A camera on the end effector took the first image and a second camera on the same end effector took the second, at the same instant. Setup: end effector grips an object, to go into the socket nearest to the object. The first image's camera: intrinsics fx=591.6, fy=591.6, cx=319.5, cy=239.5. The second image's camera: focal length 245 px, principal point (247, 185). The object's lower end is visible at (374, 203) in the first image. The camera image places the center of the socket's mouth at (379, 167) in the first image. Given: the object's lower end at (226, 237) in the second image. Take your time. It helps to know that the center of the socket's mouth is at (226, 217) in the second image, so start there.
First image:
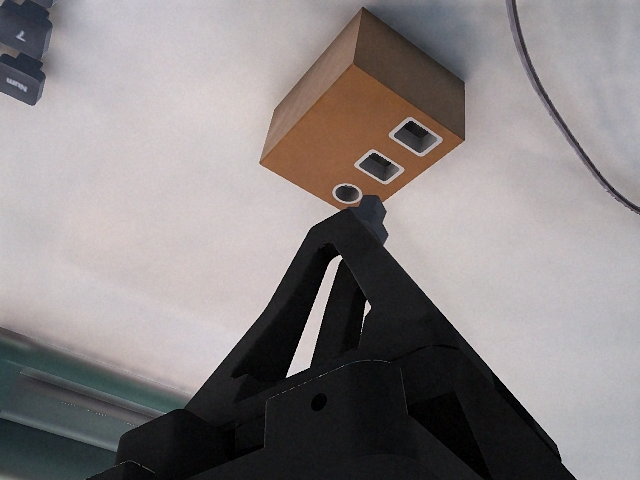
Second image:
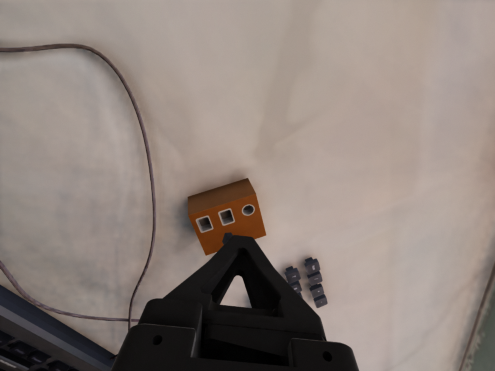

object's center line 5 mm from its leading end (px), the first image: (369, 216)
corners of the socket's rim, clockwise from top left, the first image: (357, 165), (373, 151), (401, 169), (384, 182)
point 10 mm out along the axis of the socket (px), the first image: (376, 189)
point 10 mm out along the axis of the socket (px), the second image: (228, 224)
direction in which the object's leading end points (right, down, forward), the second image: [-0.45, -0.48, 0.76]
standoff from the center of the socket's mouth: 20 mm
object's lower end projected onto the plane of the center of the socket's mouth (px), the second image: (223, 221)
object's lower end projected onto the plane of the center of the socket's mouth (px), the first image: (380, 157)
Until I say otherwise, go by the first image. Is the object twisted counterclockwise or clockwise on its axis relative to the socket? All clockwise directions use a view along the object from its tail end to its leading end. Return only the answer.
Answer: clockwise
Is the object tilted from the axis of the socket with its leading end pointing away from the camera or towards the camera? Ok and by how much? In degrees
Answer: towards, 6°
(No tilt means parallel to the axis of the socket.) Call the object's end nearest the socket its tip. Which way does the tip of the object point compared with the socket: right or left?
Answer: Right
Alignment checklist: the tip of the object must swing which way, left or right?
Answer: left
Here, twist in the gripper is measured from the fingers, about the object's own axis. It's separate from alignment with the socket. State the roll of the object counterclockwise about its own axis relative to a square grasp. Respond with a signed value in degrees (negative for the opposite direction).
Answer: -12
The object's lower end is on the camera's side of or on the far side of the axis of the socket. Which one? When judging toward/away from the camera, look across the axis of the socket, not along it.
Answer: camera's side
